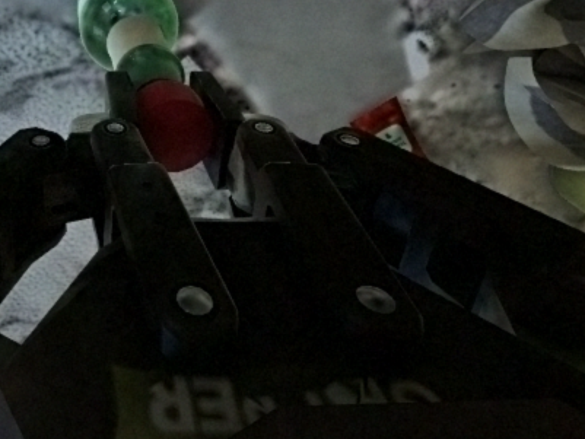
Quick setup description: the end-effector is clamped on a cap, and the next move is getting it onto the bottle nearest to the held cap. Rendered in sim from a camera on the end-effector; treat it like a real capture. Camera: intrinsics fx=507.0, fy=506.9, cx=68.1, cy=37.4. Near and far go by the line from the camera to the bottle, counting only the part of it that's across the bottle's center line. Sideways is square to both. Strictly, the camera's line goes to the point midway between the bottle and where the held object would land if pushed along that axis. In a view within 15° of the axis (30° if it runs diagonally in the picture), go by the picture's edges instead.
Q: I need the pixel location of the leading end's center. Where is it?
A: (164, 113)

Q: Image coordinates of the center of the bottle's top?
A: (159, 102)

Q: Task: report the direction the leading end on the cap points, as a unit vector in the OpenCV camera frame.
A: [0.00, -0.32, 0.95]

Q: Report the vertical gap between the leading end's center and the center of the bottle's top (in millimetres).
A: 11.5

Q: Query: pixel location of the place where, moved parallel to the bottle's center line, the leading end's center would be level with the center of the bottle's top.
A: (158, 97)

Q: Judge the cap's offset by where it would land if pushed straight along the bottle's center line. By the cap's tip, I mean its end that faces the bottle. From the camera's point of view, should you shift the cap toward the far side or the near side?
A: The far side

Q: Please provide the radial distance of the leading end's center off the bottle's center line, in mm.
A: 1.8
